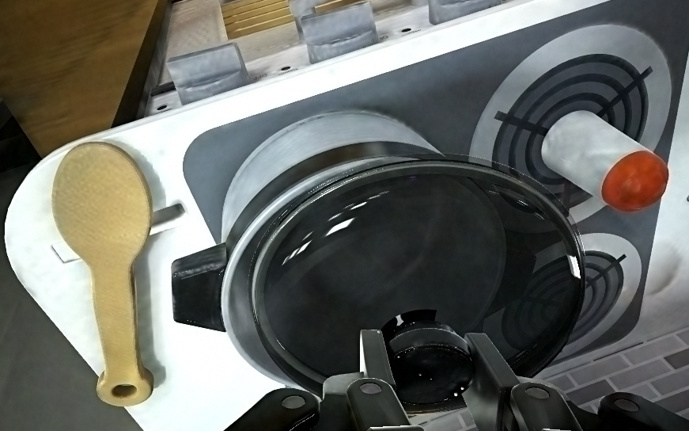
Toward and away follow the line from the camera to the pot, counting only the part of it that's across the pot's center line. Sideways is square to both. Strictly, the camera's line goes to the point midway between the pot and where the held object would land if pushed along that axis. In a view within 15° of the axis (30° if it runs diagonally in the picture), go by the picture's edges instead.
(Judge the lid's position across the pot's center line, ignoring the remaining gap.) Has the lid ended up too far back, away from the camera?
No
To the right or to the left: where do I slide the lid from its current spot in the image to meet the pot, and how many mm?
To the left, 14.2 mm
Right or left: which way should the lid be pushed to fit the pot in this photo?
It should be pushed to the left.
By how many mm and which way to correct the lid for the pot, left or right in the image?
14.2 mm left
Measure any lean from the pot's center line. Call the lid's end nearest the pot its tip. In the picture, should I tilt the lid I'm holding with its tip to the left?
Yes
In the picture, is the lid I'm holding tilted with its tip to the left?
No
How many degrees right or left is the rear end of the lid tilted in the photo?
13.3° left.
